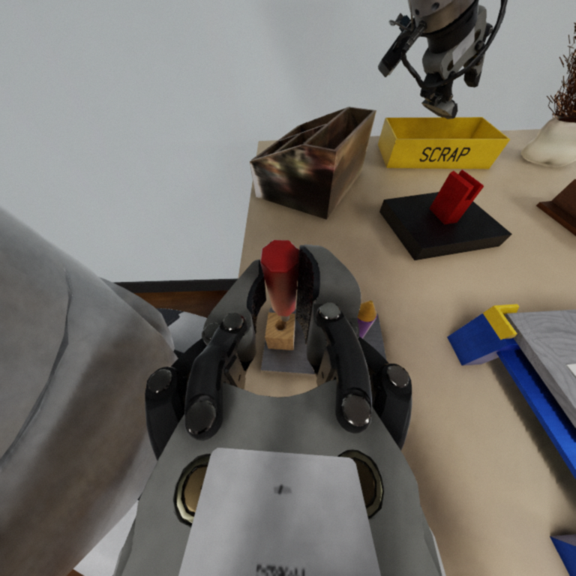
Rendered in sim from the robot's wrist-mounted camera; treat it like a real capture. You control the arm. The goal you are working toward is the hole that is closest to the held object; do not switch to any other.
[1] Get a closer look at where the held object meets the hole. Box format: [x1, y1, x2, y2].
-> [240, 260, 340, 360]
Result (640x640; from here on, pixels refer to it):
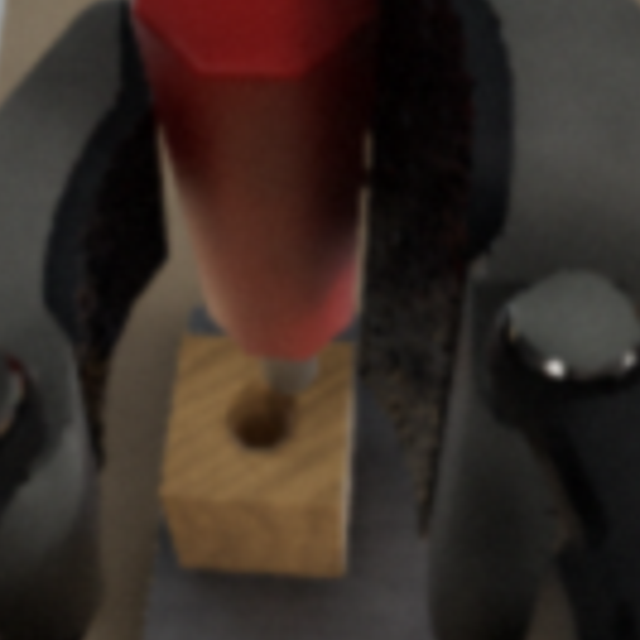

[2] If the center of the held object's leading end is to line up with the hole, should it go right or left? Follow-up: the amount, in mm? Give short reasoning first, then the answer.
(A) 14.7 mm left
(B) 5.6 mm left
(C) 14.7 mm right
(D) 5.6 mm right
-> Bottom at (288, 368), hole at (259, 416)
Gap along the axis ≈ 22.2 mm
Pushed straight in, it lands at (294, 430)
Its miss has a component of 33.3 px right
Scale that way ≈ 5.96 px/mm
Offset = 33.3 / 5.96 = 5.6 mm
Answer: B

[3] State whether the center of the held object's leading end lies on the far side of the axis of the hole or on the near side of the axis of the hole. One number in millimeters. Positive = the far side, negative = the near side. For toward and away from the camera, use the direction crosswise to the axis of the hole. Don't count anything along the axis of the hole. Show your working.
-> Bottom at (288, 368), hole at (259, 416)
Gap along the axis ≈ 22.2 mm
Pushed straight in, it lands at (294, 430)
Its miss has a component of 17.4 px to the near side
Scale that way ≈ 5.47 px/mm
Offset = 17.4 / 5.47 = 3.2 mm
Answer: -3.2

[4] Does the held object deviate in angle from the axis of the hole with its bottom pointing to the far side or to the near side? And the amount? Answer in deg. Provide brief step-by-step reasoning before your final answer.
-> If it were straight, the held object would be seen about 27° from end-on
It's seen about 14° from end-on
Its back end leans 27 - 14 = 13° to the near side, so its bottom points to the far side
Answer: Far side, 13 degrees
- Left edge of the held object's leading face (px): (261, 371)
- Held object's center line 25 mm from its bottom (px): (285, 323)
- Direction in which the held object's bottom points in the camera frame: [0.01, 0.37, 0.93]
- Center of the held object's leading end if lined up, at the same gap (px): (251, 354)
